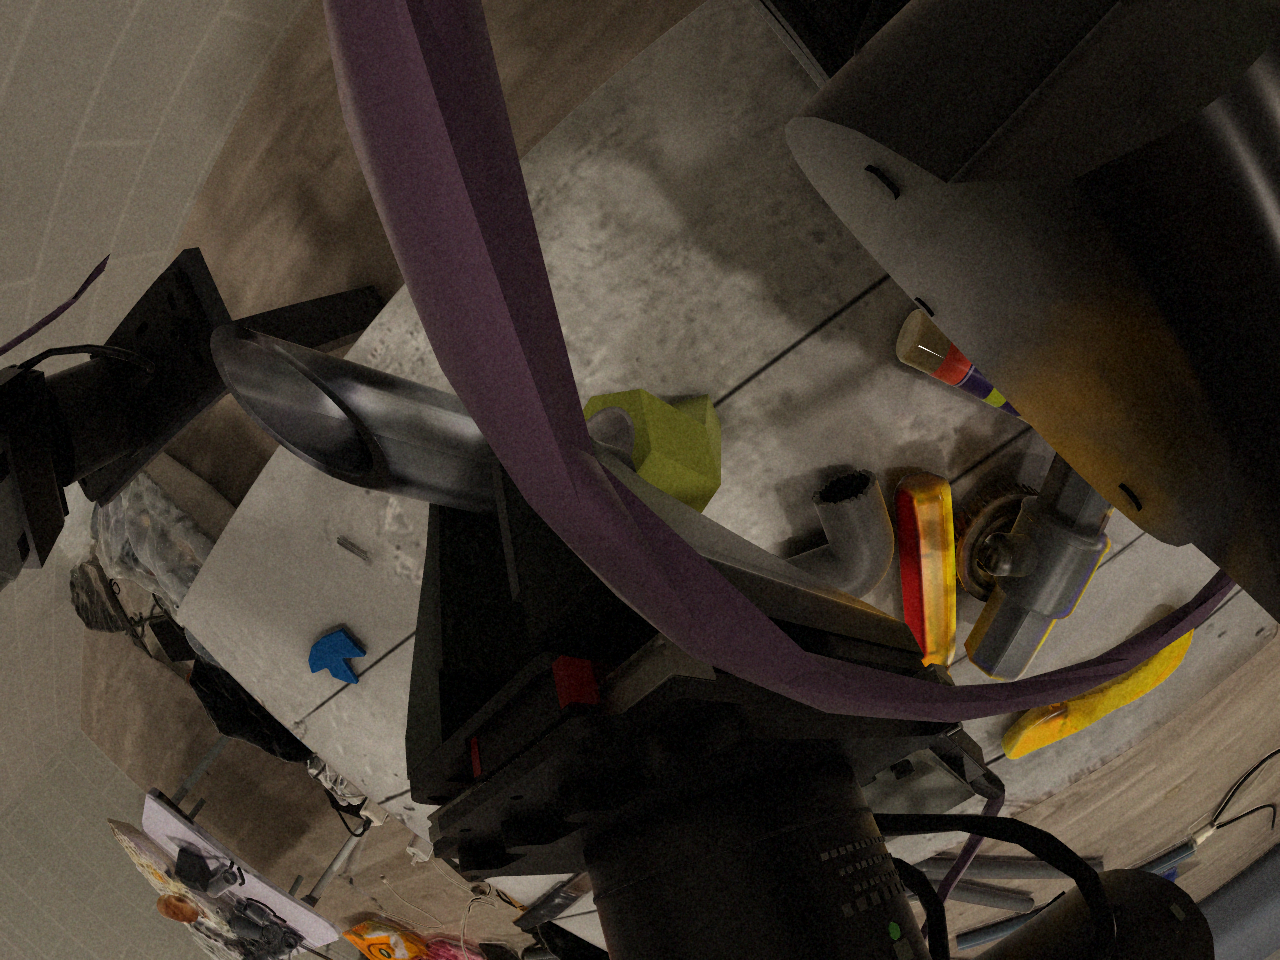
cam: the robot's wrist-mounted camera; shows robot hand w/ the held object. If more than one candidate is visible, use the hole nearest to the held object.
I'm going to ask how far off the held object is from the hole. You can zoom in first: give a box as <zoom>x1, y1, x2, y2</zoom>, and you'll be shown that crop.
<zoom>220, 240, 740, 760</zoom>
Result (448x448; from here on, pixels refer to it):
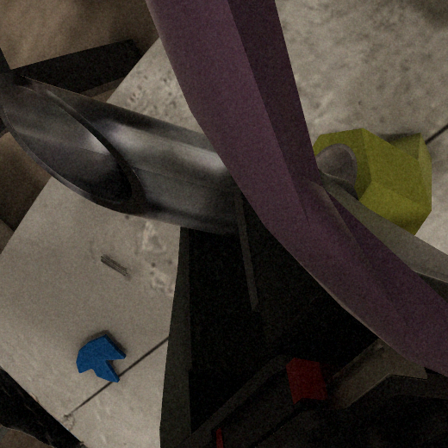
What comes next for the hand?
Swing the held object's back end 6° up in the image, pivoting on its leading end. Shift the held object 9.8 mm up in the image and 18.4 mm away from the camera. Then push it straight in.
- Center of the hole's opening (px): [326, 183]
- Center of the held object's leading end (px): [332, 217]
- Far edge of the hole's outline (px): [306, 175]
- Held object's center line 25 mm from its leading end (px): [270, 200]
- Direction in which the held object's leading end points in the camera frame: [0.71, 0.21, 0.68]
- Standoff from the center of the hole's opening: 5.8 mm
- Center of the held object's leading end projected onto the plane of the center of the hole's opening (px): [344, 222]
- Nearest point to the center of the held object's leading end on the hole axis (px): [314, 177]
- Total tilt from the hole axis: 6°
